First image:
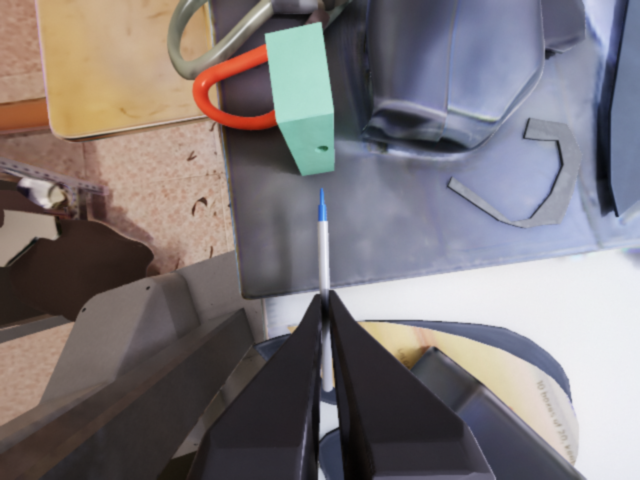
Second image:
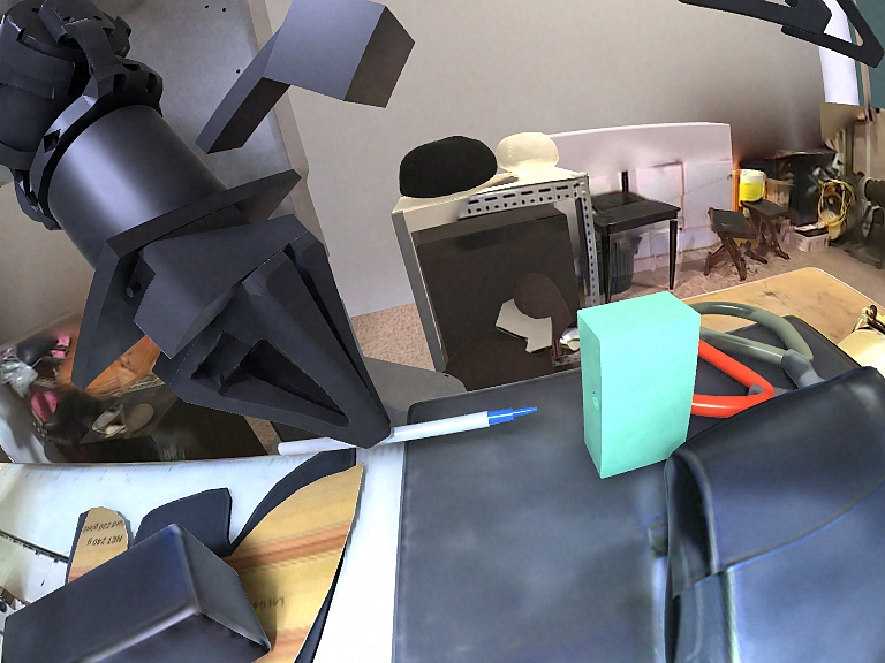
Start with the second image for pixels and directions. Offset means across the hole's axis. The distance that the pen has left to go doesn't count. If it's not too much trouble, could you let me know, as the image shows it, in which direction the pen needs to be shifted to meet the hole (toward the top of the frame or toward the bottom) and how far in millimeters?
Toward the bottom of the frame, 2.2 mm
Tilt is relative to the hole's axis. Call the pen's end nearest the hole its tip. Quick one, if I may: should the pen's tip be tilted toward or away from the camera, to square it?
Away
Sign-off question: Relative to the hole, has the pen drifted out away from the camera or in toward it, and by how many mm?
Out away from the camera, 2.1 mm
